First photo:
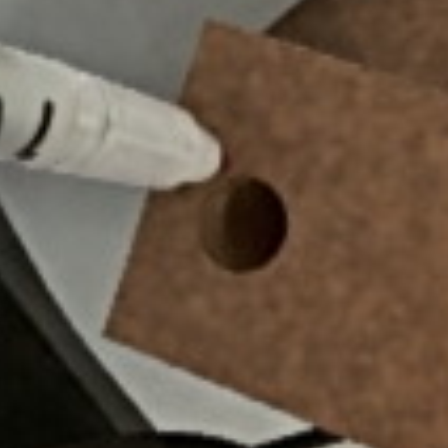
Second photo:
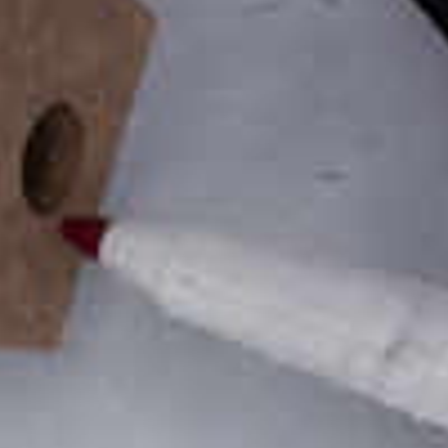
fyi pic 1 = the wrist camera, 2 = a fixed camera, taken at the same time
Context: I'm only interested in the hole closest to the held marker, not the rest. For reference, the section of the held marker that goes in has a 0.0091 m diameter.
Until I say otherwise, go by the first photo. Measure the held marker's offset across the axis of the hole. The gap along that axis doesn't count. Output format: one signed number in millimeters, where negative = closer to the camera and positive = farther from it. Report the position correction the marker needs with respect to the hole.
-2.7
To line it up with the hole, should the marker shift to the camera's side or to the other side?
the camera's side
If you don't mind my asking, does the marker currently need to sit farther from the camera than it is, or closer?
closer
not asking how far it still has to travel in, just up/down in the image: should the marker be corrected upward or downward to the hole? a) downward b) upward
a
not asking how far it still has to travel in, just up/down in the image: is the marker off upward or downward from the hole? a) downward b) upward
b
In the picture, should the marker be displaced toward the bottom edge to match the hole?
Yes
